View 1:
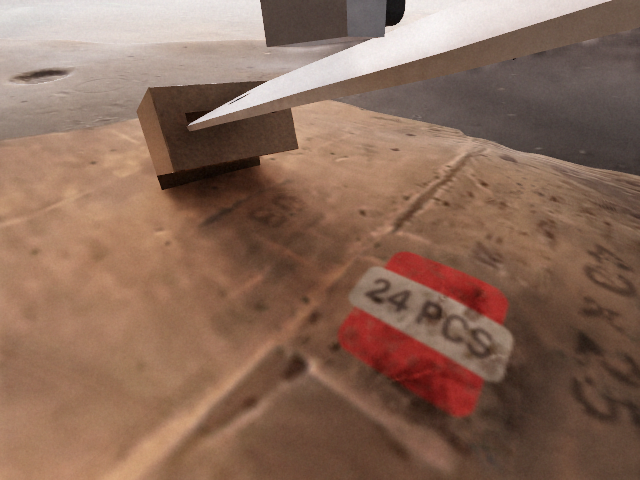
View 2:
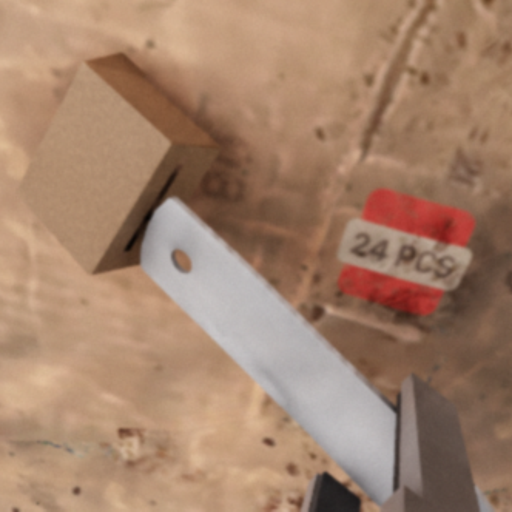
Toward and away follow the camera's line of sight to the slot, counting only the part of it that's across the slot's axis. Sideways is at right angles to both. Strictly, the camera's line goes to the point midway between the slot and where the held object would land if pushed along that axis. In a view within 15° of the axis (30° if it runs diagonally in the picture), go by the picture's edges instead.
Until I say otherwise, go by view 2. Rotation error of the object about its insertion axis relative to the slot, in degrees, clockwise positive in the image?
-20
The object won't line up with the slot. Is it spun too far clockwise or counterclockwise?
It's spun 20° too far counterclockwise.
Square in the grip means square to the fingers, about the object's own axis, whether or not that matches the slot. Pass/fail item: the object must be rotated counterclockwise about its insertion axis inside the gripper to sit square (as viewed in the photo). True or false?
False
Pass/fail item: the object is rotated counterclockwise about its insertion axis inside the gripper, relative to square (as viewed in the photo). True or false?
True
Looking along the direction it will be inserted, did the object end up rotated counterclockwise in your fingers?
Yes
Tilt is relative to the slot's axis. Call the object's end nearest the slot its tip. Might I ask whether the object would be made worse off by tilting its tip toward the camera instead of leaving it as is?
Yes
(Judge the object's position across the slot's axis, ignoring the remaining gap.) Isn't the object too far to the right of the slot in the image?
No
